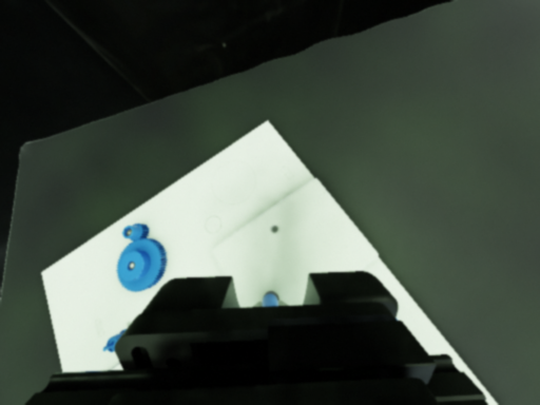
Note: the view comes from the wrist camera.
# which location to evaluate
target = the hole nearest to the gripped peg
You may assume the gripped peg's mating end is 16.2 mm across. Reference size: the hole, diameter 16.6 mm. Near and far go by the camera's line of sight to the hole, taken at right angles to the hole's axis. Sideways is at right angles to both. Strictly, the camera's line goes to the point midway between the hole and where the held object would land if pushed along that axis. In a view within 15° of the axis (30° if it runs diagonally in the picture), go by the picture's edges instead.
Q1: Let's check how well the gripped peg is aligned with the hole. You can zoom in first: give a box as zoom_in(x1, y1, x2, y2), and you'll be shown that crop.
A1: zoom_in(200, 240, 310, 350)
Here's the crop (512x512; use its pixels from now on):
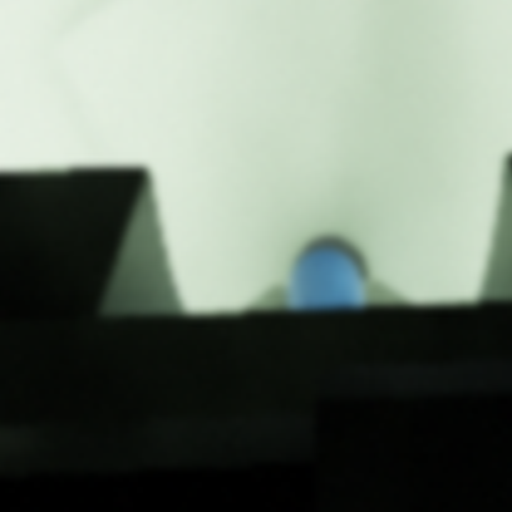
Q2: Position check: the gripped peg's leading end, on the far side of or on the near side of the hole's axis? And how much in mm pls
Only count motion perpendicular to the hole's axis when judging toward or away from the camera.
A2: far side, 1 mm
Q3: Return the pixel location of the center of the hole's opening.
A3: (330, 276)
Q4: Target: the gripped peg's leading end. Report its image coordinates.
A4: (325, 286)
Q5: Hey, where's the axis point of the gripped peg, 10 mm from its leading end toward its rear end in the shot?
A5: (325, 305)
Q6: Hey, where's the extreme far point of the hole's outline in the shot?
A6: (317, 315)
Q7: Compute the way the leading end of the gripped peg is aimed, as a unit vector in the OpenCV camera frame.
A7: [-0.01, 0.22, 0.98]
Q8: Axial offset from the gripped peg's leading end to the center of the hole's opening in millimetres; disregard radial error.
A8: Unclear at this size: probably 0 to 12 mm. A closer look would settle it.
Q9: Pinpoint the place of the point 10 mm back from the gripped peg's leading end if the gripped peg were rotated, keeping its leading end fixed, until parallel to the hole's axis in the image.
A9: (318, 304)
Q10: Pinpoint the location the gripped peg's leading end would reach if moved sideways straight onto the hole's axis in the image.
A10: (327, 285)
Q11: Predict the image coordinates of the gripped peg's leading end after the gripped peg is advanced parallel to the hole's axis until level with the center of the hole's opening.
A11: (327, 278)
